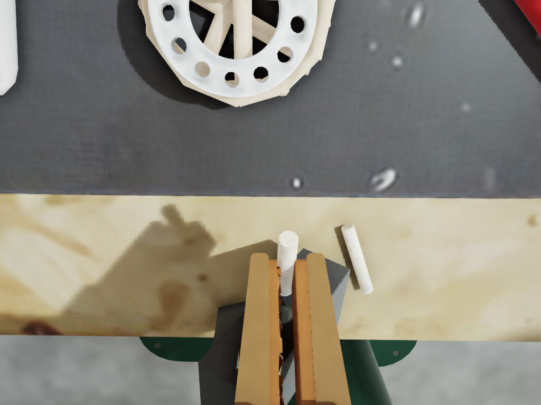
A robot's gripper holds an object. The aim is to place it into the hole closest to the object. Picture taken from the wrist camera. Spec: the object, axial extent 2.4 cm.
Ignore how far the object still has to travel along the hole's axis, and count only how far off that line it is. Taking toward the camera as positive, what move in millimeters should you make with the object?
2.8 mm

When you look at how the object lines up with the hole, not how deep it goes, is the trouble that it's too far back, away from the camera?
Yes

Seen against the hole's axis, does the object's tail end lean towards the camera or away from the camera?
towards

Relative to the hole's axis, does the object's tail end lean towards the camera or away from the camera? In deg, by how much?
towards, 15 degrees

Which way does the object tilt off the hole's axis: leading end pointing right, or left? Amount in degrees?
right, 1 degree

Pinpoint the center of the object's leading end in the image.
[284, 289]

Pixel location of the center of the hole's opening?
[281, 314]

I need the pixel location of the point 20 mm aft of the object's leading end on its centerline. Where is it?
[287, 246]

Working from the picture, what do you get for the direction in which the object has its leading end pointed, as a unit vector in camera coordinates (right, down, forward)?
[-0.01, 0.66, 0.75]

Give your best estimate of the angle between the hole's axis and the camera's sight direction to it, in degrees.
41 degrees

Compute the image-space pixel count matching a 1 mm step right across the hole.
3.6

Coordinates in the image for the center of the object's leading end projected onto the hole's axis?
[282, 296]

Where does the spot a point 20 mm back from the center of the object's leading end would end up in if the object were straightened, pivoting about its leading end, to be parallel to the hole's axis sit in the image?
[291, 231]

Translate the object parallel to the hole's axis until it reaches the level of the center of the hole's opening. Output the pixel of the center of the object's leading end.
[282, 306]

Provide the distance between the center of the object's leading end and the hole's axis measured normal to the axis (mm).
2.8 mm
